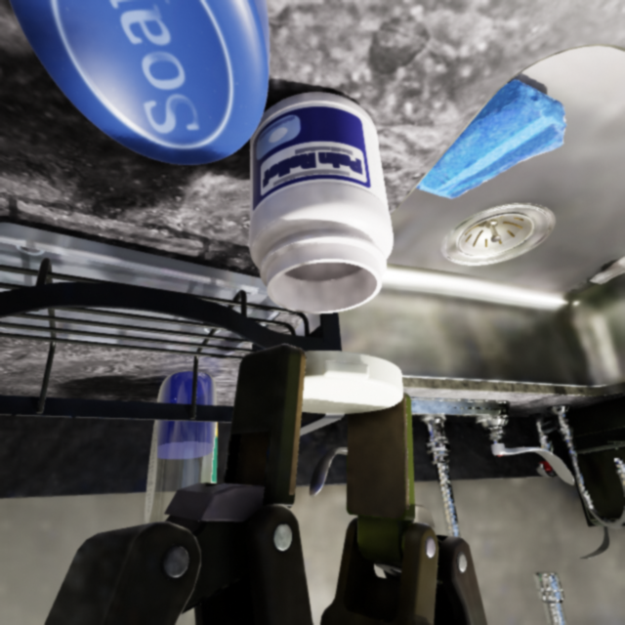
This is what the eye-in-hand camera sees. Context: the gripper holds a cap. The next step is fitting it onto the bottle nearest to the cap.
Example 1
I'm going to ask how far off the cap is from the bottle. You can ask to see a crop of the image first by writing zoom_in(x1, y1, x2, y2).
zoom_in(220, 200, 440, 420)
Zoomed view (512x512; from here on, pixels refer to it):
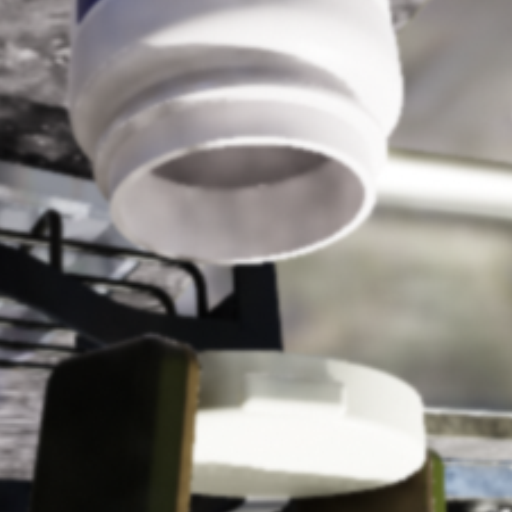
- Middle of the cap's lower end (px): [253, 405]
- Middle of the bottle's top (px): [242, 208]
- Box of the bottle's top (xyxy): [109, 138, 377, 264]
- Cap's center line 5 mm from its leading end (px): [253, 443]
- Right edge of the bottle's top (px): [377, 197]
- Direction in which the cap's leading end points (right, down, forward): [0.03, -0.91, 0.41]
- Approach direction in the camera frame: [-0.06, -0.91, 0.42]
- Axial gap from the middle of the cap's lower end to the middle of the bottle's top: 27 mm
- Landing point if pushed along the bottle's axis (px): [239, 217]
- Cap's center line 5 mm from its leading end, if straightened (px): [256, 443]
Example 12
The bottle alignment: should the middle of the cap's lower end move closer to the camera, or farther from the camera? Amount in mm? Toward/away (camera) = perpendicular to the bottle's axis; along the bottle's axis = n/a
3 mm closer
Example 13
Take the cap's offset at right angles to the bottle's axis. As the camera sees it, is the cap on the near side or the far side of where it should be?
the far side
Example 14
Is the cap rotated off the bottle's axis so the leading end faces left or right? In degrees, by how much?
5° right
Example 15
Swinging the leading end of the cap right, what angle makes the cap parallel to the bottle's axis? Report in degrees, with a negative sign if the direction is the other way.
-5
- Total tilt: 5°
